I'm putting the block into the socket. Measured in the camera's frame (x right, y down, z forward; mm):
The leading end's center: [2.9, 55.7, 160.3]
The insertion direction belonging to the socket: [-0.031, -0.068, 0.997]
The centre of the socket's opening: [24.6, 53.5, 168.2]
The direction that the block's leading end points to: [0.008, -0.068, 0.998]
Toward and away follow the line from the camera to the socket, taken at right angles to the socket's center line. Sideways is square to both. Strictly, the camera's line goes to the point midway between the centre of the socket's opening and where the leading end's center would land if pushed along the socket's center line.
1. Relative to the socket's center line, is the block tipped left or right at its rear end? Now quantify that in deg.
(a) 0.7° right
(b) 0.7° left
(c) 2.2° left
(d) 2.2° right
c
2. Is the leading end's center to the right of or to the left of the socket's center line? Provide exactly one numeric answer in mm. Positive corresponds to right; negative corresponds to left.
-21.6
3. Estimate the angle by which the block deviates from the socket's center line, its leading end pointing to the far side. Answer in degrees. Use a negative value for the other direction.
+0.6
